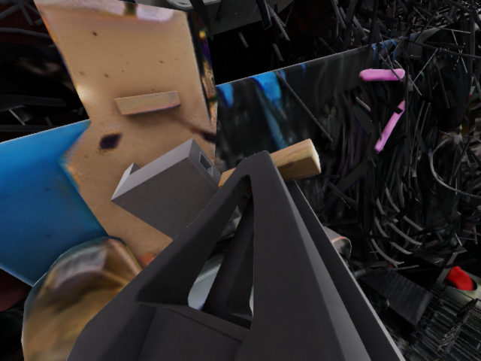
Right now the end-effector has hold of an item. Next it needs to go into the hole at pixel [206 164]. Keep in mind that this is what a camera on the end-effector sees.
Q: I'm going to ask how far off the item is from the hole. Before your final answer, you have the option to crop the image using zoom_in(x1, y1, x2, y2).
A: zoom_in(170, 140, 280, 250)
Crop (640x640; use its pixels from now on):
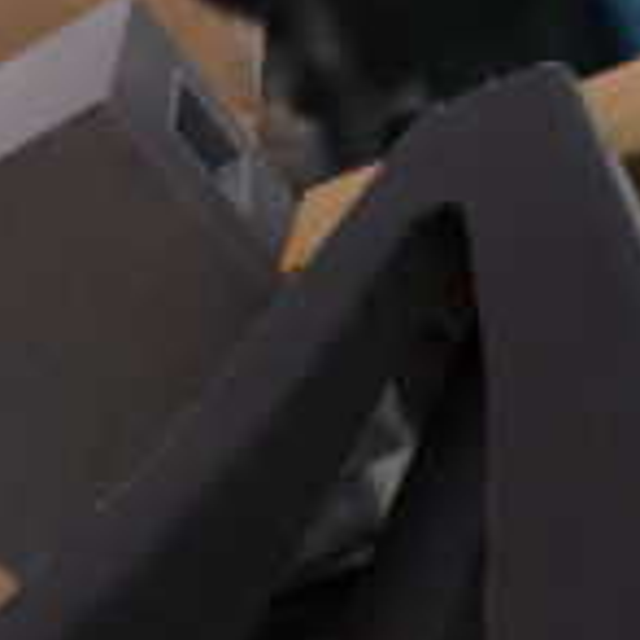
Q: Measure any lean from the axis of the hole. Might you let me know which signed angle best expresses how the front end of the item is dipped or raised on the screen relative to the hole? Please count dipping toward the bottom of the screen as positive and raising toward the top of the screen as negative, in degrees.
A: -4°
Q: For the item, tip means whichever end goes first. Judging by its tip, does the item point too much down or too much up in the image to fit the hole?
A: up
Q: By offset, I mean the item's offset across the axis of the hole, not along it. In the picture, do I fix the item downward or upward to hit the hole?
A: Fix it upward in the picture.
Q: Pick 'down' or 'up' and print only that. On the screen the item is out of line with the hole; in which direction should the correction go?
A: up
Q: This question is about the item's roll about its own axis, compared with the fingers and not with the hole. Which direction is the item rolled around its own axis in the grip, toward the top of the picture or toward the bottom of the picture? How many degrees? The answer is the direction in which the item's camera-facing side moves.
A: Up, 2°
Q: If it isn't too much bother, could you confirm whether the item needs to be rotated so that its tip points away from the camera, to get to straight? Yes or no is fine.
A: No
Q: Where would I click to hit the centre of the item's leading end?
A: (327, 260)
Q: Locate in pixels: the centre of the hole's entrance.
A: (212, 144)
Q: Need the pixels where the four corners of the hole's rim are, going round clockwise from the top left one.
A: (180, 73), (245, 158), (245, 216), (173, 128)
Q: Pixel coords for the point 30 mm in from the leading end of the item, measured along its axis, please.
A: (602, 170)
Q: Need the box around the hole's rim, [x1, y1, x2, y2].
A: [173, 73, 245, 216]
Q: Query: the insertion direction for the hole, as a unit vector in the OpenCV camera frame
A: [-0.88, 0.44, 0.18]
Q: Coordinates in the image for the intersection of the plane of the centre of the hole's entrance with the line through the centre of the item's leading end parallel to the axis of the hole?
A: (278, 285)
